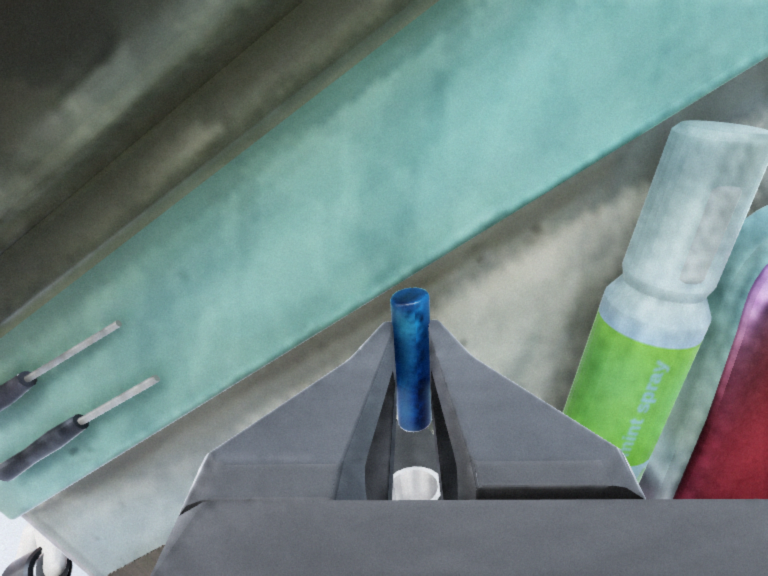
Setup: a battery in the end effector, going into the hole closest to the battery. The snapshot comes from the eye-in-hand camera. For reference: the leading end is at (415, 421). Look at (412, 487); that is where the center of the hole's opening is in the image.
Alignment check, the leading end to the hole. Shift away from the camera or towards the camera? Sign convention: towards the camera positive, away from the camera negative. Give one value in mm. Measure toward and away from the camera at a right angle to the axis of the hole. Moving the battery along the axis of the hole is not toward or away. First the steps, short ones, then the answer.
Leading end at (415, 421), hole at (412, 487)
Gap along the axis ≈ 22.6 mm
Pushed straight in, it lands at (422, 481)
Its miss has a component of 5.3 px away from the camera
Scale that way ≈ 2.33 px/mm
Offset = 5.3 / 2.33 = 2.3 mm
So: 2.3
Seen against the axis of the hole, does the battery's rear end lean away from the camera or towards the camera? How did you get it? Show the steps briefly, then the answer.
If it were straight, the battery would be seen about 54° from end-on
It's seen about 49° from end-on
Its rear end leans 54 - 49 = 5° towards the camera, so its leading end points away from the camera
So: towards
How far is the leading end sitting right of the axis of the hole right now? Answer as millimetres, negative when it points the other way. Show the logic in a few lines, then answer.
Leading end at (415, 421), hole at (412, 487)
Gap along the axis ≈ 22.6 mm
Pushed straight in, it lands at (422, 481)
Its miss has a component of 10.6 px right
Scale that way ≈ 3.16 px/mm
Offset = 10.6 / 3.16 = 3.4 mm
So: 3.4
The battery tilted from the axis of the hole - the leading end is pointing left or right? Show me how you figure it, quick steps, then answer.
Leading end at (415, 421)
30 mm back along its center line: (410, 336)
If it were straight, that would be at (404, 332)
The difference has a component of 5.3 px right
At about 3.6 px/mm, that's 5.3 / 3.6 = 1.5 mm
Its rear end leans asin(1.5 / 30) = 3° that way, so its leading end points left
So: left
